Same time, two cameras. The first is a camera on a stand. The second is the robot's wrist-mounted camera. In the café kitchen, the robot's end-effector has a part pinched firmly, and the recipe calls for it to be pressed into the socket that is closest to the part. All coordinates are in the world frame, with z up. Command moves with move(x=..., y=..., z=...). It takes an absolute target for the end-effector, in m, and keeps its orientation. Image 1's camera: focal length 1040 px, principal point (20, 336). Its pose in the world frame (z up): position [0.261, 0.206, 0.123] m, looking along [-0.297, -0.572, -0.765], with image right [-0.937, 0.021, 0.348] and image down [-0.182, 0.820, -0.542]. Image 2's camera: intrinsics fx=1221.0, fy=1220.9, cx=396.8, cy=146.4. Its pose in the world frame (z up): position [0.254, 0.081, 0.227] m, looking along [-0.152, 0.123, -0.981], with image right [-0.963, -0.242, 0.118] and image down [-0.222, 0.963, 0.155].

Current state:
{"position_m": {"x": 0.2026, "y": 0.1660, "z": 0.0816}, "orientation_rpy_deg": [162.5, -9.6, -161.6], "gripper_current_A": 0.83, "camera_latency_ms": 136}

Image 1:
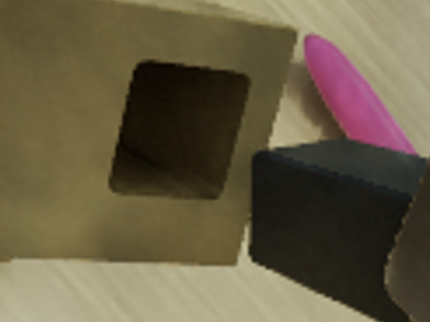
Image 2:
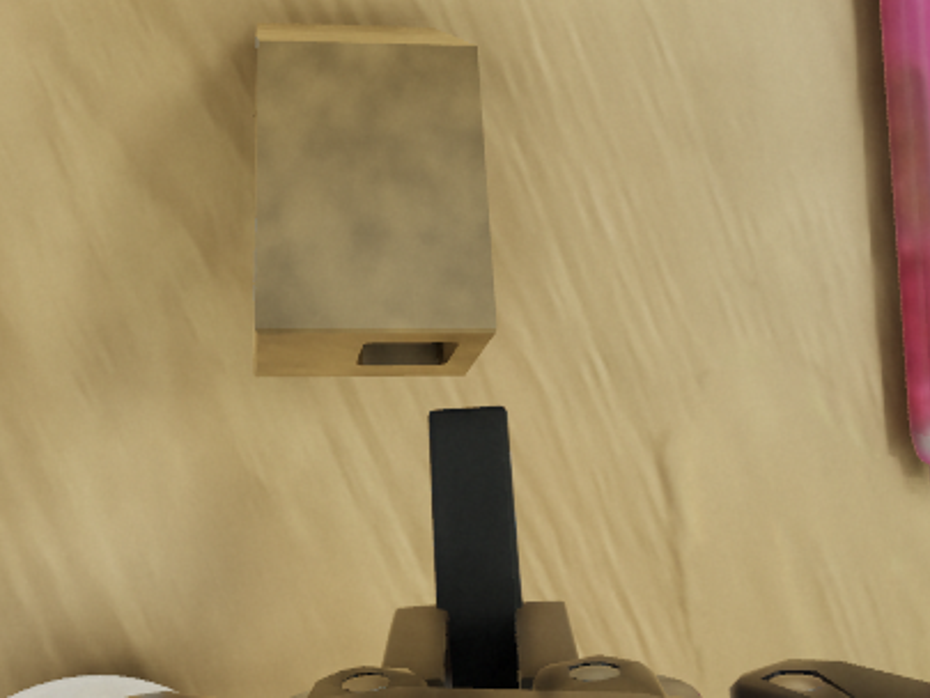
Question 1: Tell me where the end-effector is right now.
{"x": 0.2026, "y": 0.1660, "z": 0.0816}
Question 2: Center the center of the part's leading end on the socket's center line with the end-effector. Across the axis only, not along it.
move(x=0.2120, y=0.1661, z=0.0845)
